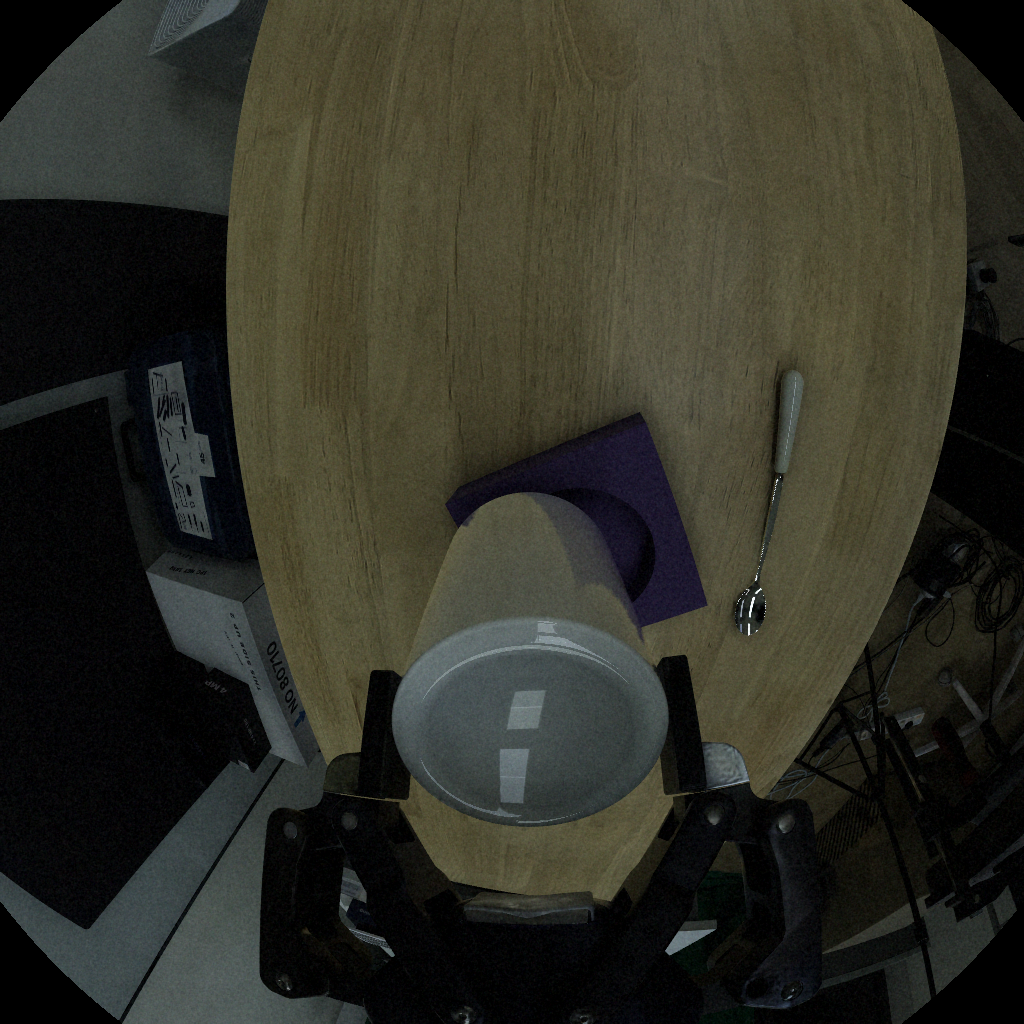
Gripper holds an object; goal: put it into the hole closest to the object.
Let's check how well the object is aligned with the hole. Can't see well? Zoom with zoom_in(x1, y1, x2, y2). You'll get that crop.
zoom_in(280, 270, 860, 850)
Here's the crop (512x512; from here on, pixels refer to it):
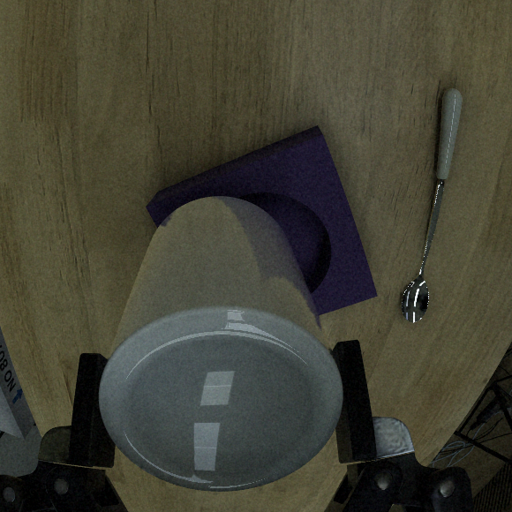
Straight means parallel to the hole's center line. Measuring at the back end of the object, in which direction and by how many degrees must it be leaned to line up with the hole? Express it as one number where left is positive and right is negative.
+6.4°
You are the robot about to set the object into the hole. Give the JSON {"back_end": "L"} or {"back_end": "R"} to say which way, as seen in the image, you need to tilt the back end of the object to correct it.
{"back_end": "L"}
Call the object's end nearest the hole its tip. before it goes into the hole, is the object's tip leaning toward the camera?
no
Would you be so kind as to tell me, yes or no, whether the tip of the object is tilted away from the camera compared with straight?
Yes
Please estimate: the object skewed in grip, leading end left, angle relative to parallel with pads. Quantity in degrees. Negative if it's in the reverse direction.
3.3
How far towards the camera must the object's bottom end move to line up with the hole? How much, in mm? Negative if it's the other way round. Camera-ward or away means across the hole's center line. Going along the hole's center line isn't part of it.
-4.2
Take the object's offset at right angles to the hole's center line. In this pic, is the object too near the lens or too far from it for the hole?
Too near
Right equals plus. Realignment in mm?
25.7 mm
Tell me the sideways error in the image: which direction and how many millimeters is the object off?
Left, 25.7 mm
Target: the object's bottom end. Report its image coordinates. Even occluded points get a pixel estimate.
[219, 269]
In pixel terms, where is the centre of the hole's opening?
[265, 255]
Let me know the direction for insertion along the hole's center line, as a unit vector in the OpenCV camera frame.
[0.17, -0.39, 0.90]
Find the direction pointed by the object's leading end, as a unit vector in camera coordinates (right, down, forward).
[0.03, -0.19, 0.98]
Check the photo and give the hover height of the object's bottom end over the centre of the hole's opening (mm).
31.5 mm
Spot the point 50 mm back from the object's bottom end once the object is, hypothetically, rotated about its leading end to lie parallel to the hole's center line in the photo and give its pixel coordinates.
[205, 325]
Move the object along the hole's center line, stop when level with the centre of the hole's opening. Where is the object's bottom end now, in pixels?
[226, 243]
